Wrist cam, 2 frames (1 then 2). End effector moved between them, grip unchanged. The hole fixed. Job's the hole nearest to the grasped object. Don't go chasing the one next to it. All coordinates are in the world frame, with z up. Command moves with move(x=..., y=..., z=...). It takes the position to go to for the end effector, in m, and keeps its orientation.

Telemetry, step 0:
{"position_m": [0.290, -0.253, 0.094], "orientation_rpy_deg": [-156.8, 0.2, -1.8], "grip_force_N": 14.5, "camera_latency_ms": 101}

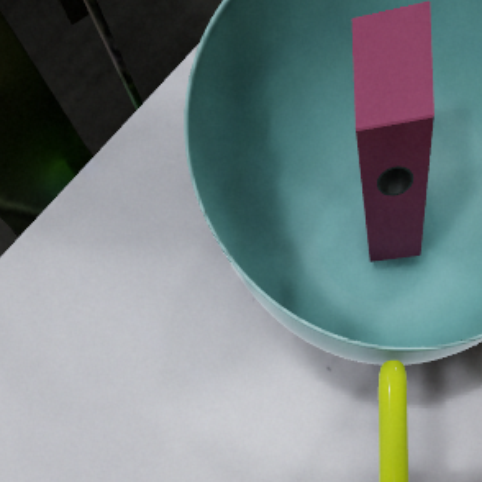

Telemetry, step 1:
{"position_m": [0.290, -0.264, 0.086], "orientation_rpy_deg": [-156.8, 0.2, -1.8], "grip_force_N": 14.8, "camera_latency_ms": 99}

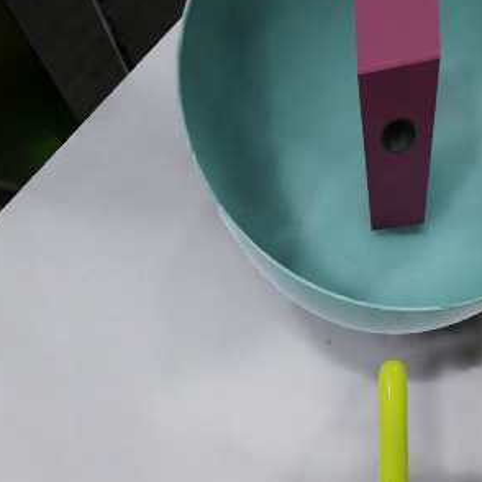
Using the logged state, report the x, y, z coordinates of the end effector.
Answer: [0.290, -0.264, 0.086]
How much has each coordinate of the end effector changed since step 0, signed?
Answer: [0.000, -0.011, -0.008]
